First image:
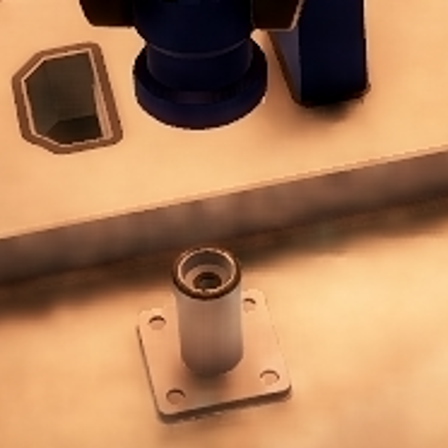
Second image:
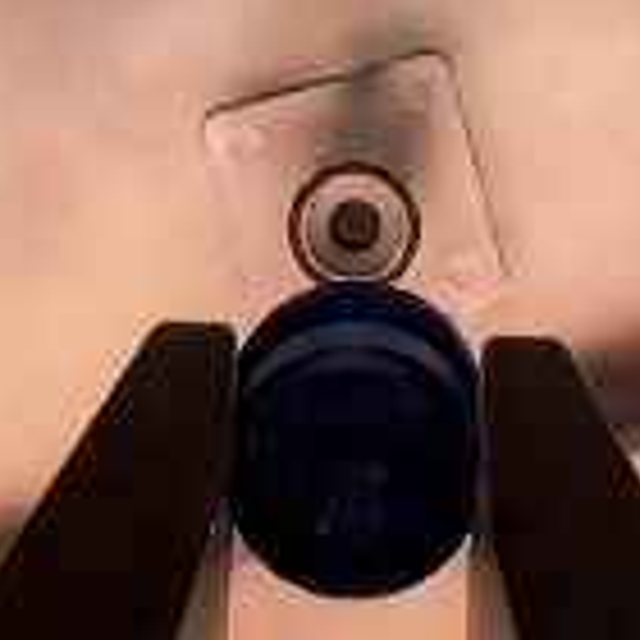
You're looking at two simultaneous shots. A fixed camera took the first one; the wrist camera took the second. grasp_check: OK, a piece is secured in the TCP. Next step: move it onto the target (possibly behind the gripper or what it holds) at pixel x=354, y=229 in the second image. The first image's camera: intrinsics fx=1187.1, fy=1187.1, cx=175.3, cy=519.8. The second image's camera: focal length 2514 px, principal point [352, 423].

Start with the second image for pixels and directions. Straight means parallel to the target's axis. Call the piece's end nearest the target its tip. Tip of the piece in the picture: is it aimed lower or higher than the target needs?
higher

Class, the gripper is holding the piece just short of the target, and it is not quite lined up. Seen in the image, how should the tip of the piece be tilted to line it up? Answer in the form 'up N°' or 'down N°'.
down 4°

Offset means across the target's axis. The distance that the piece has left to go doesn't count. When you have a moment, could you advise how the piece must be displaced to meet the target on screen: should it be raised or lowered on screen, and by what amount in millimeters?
Raised, 7.8 mm

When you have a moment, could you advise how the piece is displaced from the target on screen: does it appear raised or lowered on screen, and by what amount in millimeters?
Lowered, 7.8 mm

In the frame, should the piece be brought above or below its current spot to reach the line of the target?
Above
